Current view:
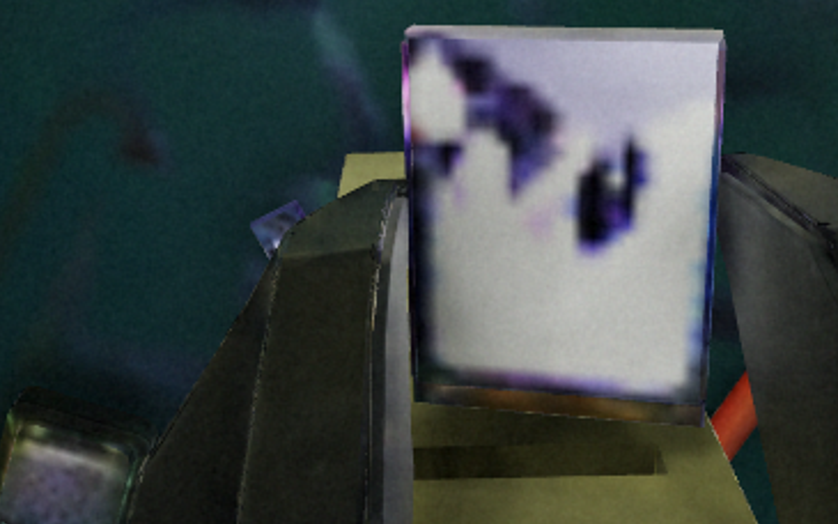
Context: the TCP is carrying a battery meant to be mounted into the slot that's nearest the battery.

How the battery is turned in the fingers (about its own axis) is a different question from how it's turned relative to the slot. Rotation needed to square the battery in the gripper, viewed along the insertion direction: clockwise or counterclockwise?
Counterclockwise
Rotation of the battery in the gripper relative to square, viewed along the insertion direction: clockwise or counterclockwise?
Clockwise
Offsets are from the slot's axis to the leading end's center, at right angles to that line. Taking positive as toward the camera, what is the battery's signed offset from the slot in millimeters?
+1 mm
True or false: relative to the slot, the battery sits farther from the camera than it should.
False
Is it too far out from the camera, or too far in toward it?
Too far in toward the camera, 1 mm.
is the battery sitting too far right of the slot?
yes
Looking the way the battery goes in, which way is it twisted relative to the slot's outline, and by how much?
Clockwise, 12.3°
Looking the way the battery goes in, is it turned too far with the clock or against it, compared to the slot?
With it
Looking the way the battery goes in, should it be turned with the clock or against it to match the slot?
Against it
